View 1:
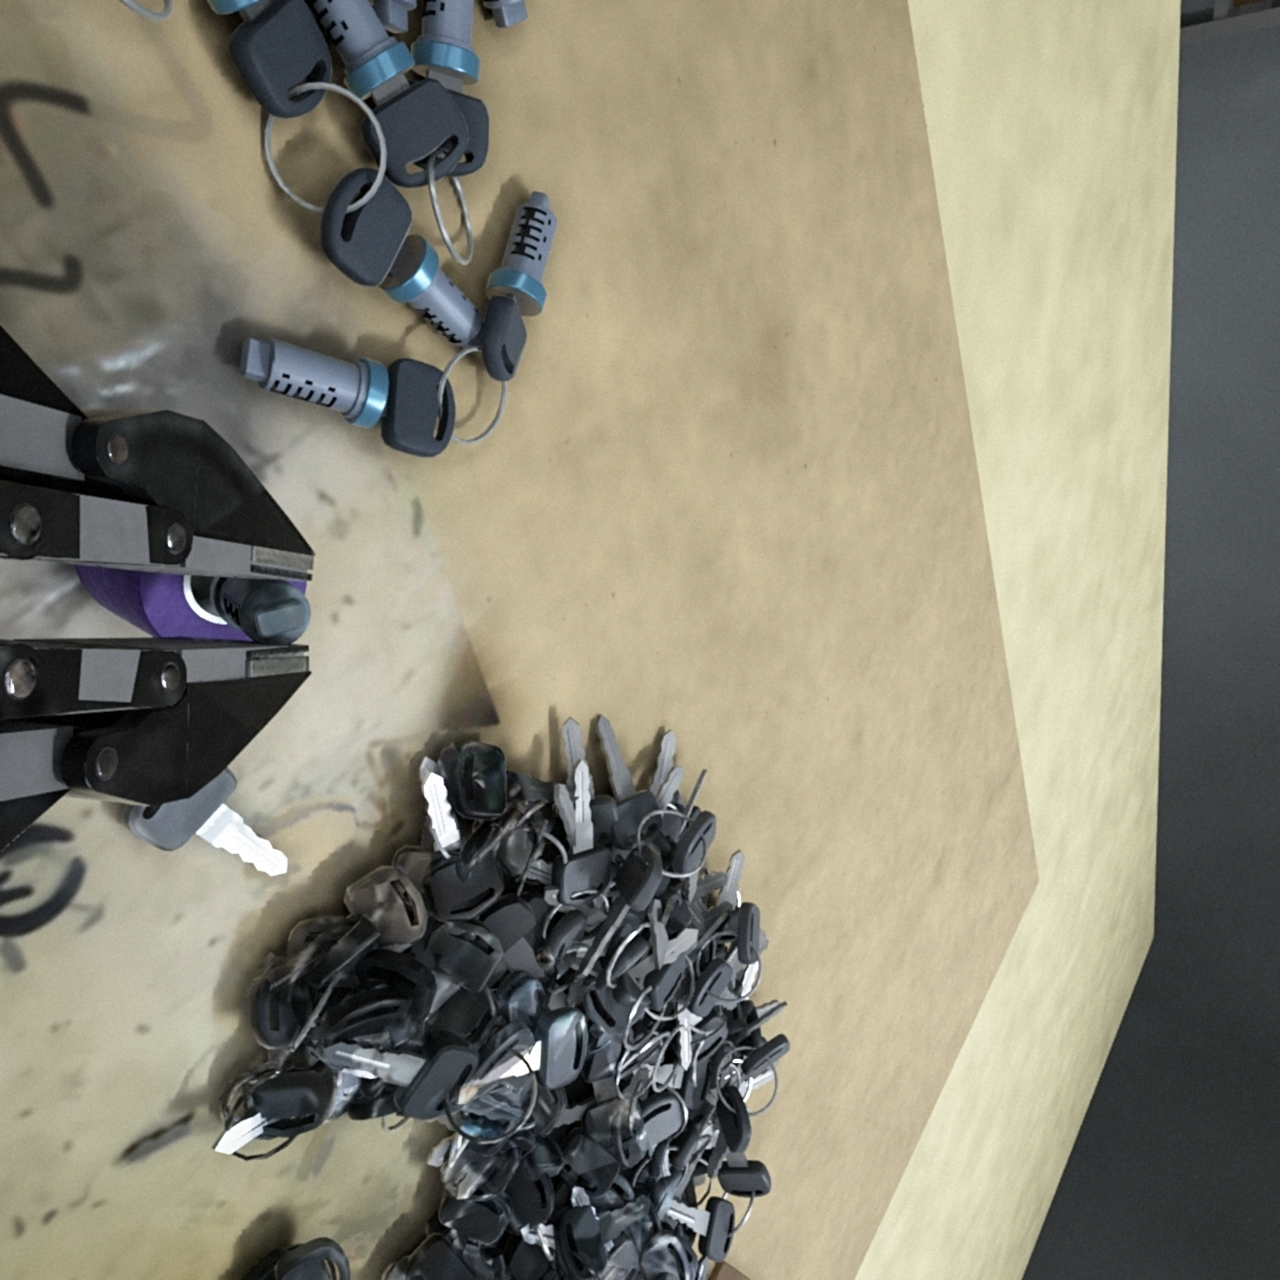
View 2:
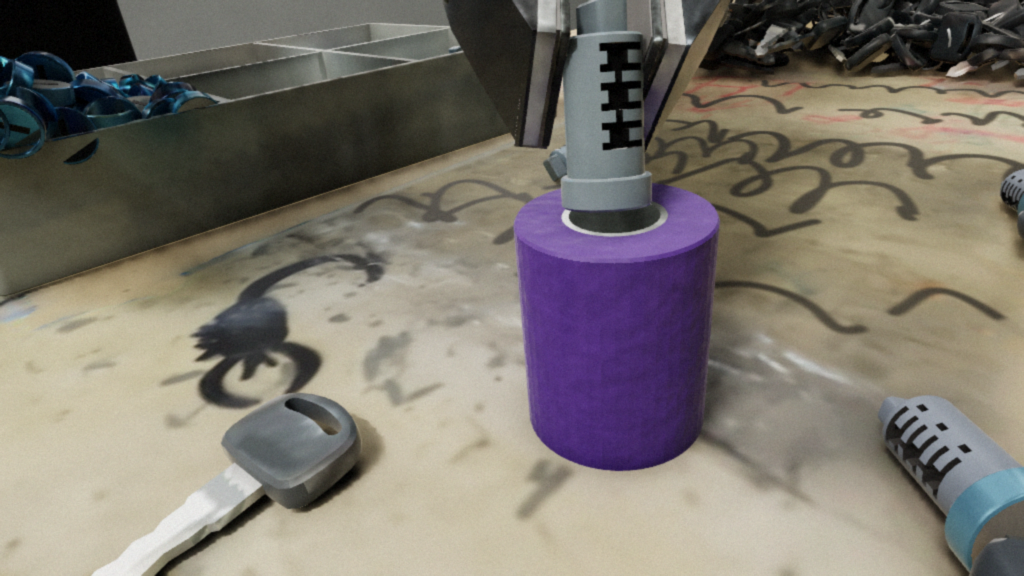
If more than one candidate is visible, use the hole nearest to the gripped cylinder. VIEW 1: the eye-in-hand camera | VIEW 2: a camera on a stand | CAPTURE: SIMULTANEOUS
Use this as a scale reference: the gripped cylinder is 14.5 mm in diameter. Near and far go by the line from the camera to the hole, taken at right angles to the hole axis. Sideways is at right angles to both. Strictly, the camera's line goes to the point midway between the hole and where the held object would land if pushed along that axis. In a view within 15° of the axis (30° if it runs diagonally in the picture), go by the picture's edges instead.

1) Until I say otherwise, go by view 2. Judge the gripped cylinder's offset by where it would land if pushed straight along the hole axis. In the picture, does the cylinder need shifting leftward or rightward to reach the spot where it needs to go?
It needs shifting rightward.
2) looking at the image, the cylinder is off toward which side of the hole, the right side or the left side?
the left side
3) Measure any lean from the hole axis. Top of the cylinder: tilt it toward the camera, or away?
Toward
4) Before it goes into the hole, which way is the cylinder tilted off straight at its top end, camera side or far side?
Far side
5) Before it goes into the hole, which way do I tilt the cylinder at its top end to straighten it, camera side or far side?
Camera side
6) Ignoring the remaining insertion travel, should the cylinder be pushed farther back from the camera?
Yes.
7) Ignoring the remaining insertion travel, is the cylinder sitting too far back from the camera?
No.
